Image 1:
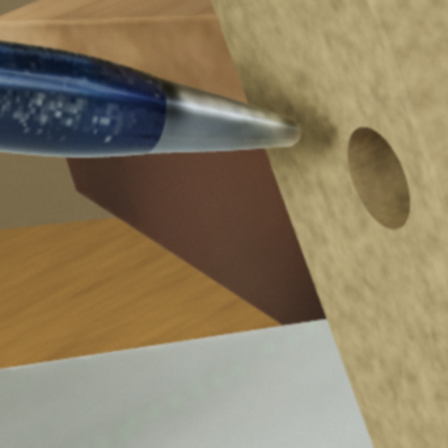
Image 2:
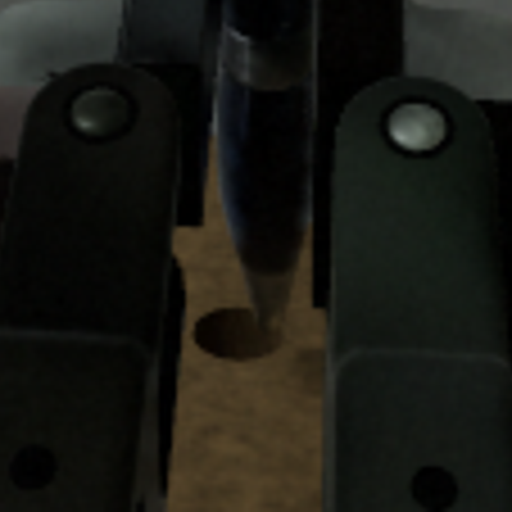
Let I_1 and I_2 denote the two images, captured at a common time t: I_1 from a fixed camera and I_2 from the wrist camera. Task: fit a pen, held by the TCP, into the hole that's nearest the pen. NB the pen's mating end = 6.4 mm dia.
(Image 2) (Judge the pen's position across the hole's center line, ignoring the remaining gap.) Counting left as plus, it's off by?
-3.9 mm

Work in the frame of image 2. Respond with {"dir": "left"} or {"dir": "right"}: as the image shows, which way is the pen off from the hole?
{"dir": "right"}

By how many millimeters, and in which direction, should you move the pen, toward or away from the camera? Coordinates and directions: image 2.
7.3 mm away from the camera

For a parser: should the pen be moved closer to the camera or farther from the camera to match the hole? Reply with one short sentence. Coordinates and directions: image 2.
It should be moved farther from the camera.

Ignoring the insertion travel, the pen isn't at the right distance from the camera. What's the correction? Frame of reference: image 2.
Move it farther from the camera.

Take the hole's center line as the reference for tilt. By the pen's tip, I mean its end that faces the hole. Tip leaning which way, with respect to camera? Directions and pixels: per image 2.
Away from the camera.

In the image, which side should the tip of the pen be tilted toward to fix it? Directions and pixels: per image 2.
Left

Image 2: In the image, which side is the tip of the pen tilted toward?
Right
